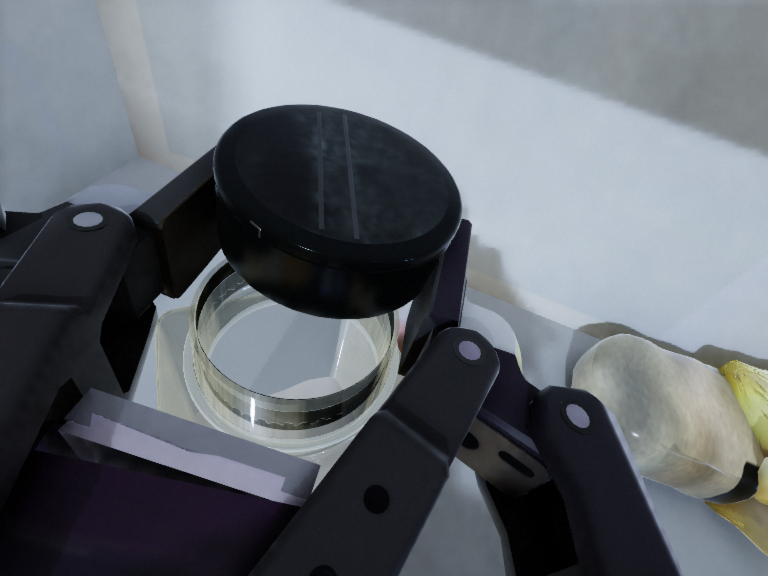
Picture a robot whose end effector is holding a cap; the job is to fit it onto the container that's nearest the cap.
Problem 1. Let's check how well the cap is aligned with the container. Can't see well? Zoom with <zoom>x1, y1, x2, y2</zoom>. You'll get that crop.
<zoom>130, 20, 540, 430</zoom>
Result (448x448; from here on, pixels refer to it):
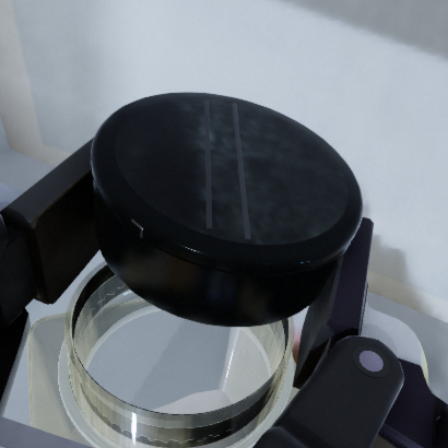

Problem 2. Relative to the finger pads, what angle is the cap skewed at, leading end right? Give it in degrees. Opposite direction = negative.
-2

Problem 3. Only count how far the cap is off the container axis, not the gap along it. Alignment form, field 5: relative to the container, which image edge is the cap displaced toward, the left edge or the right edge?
Right edge

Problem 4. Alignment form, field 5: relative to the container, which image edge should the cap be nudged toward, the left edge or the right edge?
Left edge

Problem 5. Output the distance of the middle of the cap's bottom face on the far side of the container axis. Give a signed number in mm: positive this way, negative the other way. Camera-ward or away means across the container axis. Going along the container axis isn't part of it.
+19

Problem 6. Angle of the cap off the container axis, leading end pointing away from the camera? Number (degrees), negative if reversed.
+1

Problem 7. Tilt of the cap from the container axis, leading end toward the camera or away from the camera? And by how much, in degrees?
Away, 1°
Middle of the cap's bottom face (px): (222, 231)
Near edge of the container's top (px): (171, 422)
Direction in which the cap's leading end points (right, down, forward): [-0.27, 0.62, 0.74]
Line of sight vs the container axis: 37°
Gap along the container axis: 9 mm
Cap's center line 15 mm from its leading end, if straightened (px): (230, 177)
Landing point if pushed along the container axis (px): (218, 258)
